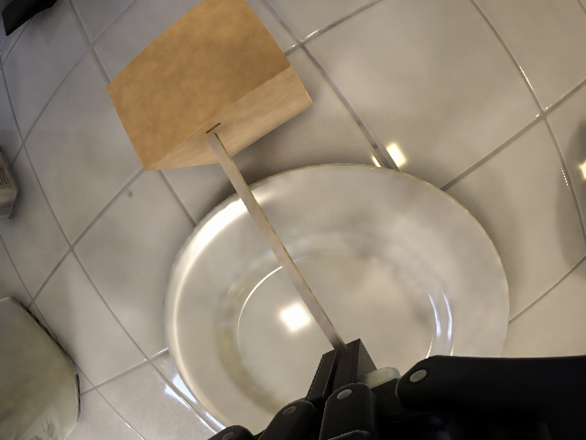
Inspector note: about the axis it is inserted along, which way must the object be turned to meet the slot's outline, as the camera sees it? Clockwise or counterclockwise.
clockwise
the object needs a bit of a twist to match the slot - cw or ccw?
cw
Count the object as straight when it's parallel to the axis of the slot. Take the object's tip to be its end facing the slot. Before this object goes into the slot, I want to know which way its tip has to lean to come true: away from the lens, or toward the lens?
Toward the lens
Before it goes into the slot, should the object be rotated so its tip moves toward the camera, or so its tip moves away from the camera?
It should be rotated so its tip moves toward the camera.
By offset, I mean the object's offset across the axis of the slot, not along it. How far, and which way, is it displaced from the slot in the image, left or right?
1.9 mm left
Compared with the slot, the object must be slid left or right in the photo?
Right
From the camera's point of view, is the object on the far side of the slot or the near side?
The far side
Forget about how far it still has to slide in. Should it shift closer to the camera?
Yes
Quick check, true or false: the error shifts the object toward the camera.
False
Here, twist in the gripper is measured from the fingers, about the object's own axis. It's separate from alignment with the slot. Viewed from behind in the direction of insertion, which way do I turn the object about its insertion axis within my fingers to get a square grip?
Clockwise
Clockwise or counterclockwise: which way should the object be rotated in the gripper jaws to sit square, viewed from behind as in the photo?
Clockwise
